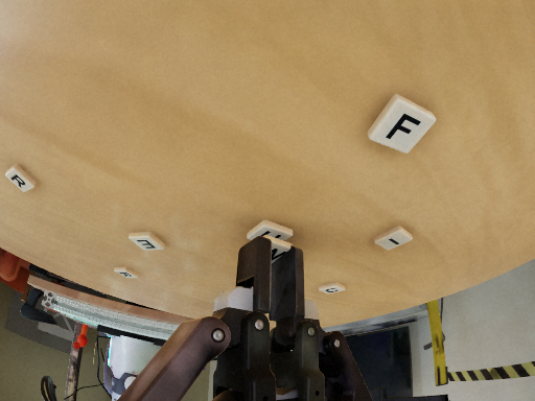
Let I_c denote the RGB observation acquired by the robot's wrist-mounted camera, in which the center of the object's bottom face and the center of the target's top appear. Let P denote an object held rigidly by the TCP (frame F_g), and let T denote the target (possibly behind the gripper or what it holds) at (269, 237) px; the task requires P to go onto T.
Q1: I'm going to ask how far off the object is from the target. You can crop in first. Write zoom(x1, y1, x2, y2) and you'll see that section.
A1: zoom(220, 190, 330, 300)
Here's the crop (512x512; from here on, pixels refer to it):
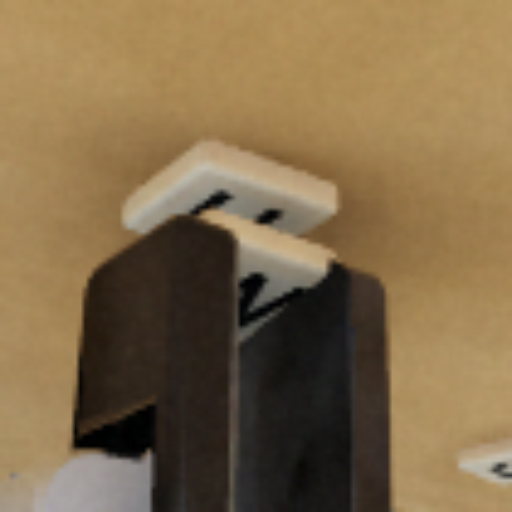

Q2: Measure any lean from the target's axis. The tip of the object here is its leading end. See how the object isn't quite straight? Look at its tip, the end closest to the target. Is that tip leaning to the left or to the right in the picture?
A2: Left

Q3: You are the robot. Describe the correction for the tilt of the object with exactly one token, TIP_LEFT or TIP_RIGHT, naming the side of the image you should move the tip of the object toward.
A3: TIP_RIGHT

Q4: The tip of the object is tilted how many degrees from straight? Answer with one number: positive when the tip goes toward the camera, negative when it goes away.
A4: -8.8°

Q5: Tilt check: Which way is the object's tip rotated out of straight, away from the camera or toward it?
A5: The tip is rotated 8.8° away from the camera.

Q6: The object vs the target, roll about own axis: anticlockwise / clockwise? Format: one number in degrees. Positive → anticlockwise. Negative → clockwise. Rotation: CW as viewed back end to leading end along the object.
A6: -2.1

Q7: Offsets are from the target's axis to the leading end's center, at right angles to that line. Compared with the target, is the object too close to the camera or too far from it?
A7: Too far

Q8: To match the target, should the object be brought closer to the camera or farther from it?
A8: Closer

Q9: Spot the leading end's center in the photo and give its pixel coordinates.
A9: x=227, y=268

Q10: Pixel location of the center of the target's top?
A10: x=228, y=222

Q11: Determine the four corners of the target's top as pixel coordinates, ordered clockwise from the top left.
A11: x=117, y=229, x=205, y=164, x=344, y=214, x=248, y=271
